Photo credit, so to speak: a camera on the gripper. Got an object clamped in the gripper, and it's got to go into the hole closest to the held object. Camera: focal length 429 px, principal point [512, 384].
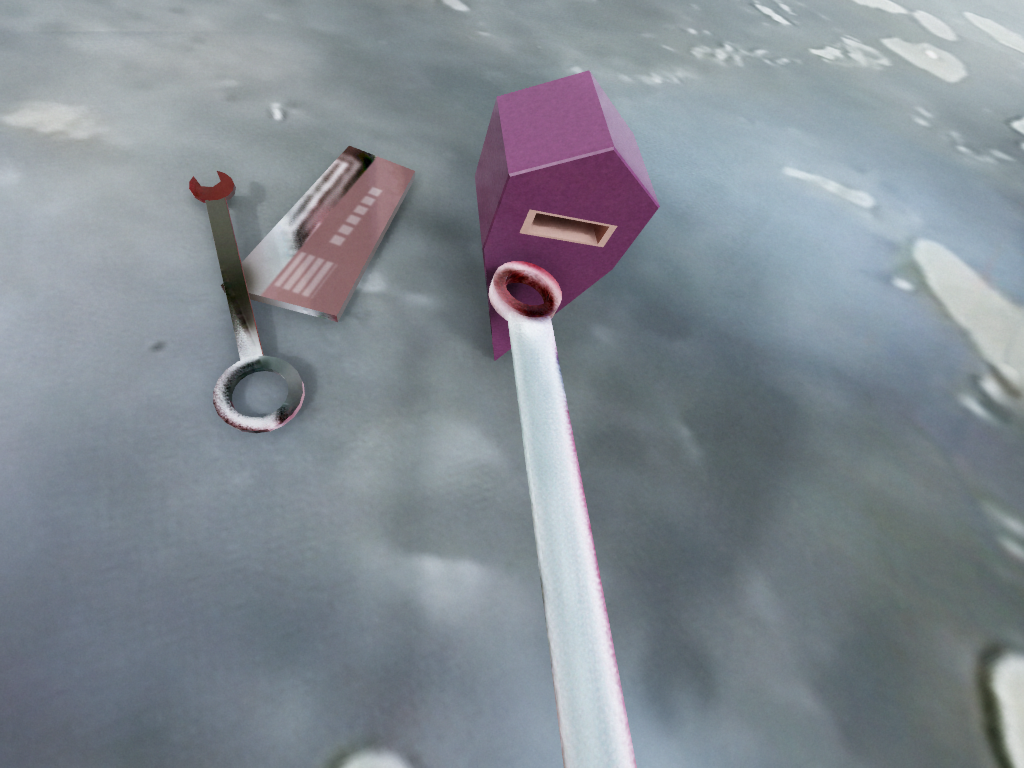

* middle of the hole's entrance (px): [568, 229]
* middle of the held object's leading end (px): [521, 268]
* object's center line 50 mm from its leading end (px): [542, 394]
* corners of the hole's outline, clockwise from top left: [536, 212], [609, 226], [597, 244], [527, 232]
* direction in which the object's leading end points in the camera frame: [-0.11, -0.85, 0.51]
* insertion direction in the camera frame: [-0.11, -0.89, 0.44]
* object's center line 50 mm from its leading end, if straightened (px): [541, 400]
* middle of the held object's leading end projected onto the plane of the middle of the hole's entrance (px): [520, 262]
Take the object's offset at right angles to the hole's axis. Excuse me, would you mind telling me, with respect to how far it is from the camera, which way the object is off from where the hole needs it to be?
Too far from the camera
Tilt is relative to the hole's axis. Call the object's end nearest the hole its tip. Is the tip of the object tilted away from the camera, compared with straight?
Yes
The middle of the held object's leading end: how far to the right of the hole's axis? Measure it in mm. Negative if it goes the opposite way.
-17.7
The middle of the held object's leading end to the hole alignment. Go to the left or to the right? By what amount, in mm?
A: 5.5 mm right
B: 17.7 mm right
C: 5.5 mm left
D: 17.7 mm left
B
